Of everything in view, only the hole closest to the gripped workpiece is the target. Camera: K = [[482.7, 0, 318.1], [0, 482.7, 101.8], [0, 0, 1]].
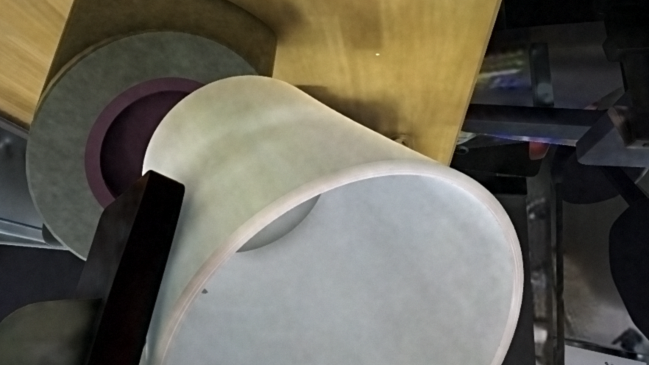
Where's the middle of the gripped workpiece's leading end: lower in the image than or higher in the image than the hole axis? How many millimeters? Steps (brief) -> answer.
Leading end at (244, 169), hole at (171, 155)
Gap along the axis ≈ 96.9 mm
Pushed straight in, it lands at (177, 122)
Its miss has a component of 32.1 px up in the image
Scale that way ≈ 1.95 px/mm
Offset = 32.1 / 1.95 = 16.5 mm
So: higher, 16.5 mm
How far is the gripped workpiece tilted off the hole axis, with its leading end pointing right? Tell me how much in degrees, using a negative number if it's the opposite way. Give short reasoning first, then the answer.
Leading end at (244, 169)
50 mm back along its center line: (296, 251)
If it were straight, that would be at (317, 219)
The difference has a component of 20.1 px left
At about 3.82 px/mm, that's 20.1 / 3.82 = 5.3 mm
Its rear end leans asin(5.3 / 50) = 6° that way, so its leading end points right
So: 6
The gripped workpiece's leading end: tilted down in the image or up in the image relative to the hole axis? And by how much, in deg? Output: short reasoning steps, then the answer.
Leading end at (244, 169)
50 mm back along its center line: (296, 251)
If it were straight, that would be at (317, 219)
The difference has a component of 28.1 px down in the image
At about 4.0 px/mm, that's 28.1 / 4.0 = 7.0 mm
Its rear end leans asin(7.0 / 50) = 8° that way, so its leading end points up in the image
So: up, 8 deg
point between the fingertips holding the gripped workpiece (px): (303, 224)
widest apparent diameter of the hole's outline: 137 px
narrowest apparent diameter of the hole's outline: 124 px
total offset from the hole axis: 16.9 mm
